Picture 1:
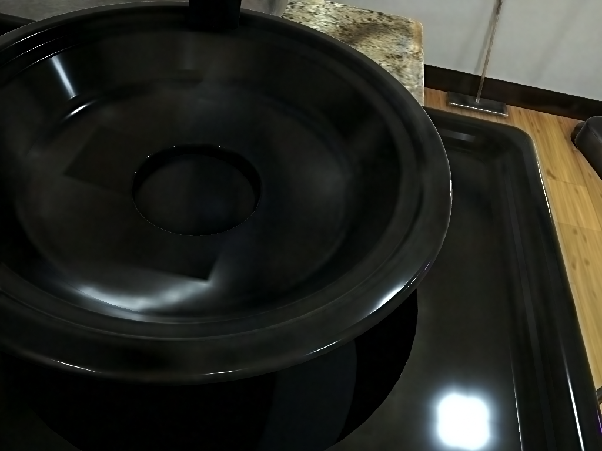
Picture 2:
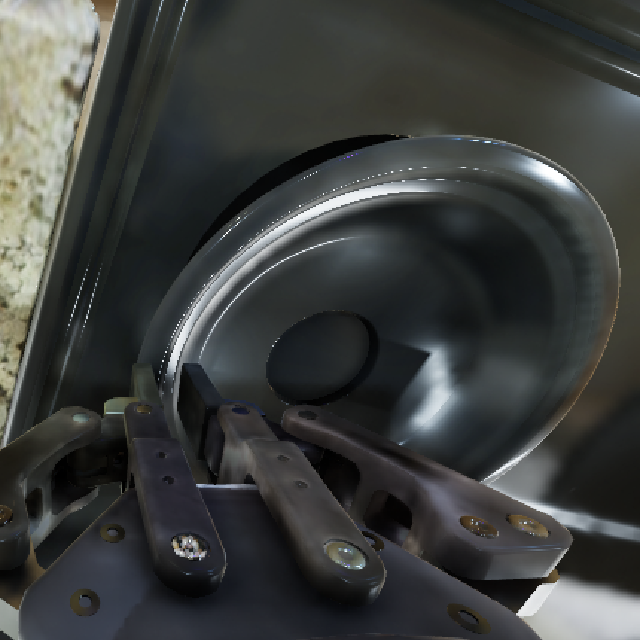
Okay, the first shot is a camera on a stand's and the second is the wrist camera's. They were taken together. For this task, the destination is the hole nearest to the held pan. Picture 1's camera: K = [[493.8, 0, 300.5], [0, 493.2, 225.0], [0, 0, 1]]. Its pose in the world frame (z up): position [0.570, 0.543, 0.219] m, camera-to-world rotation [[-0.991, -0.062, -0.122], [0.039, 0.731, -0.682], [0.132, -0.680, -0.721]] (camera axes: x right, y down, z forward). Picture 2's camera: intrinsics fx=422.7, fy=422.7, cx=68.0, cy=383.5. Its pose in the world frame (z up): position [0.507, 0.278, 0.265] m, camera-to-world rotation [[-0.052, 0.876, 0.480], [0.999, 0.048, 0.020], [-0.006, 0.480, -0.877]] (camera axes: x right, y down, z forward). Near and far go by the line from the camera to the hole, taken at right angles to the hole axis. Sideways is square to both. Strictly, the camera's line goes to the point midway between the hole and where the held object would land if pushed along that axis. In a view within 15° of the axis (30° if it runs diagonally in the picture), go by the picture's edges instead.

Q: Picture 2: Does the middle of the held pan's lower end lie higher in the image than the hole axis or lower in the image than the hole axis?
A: Lower
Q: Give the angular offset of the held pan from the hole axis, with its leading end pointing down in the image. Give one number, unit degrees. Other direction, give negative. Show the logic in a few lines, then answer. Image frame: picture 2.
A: Leading end at (316, 357)
30 mm back along its center line: (354, 387)
If it were straight, that would be at (352, 387)
The difference has a component of 1.8 px up in the image
At about 2.63 px/mm, that's 1.8 / 2.63 = 0.7 mm
Its back end leans asin(0.7 / 30) = 1° that way, so its leading end points down in the image
Answer: +1
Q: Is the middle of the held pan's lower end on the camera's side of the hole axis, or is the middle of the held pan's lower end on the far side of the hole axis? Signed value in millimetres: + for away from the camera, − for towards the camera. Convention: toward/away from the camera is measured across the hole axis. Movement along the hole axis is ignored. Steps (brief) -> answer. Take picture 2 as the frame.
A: Picture 2: leading end at (316, 357), hole at (325, 319)
Picture 1: leading end at (198, 194), hole at (221, 266)
Let g be the gap along the axis, d the offset away from picture 2's camera, and s the offset downward in picture 2
s ≈ 16.5 mm
In picture 2 it looks 8.4 mm out along the axis: 0.59 g + 0.81 d - 0.04 s = 8.4
In picture 1 it looks 28.2 mm out along the axis: 0.62 g - 0.66 d + 0.43 s = 28.2
Solving: g = 25.9 mm, d = -7.7 mm
Answer: -7.7
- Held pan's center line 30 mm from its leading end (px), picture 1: (197, 133)
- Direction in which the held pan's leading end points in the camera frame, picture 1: [-0.15, 0.66, 0.73]
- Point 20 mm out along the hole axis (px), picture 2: (347, 333)
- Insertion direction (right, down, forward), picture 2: [0.01, -0.48, 0.88]
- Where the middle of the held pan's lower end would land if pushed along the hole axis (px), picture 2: (291, 336)
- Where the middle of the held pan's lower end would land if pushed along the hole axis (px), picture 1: (199, 237)
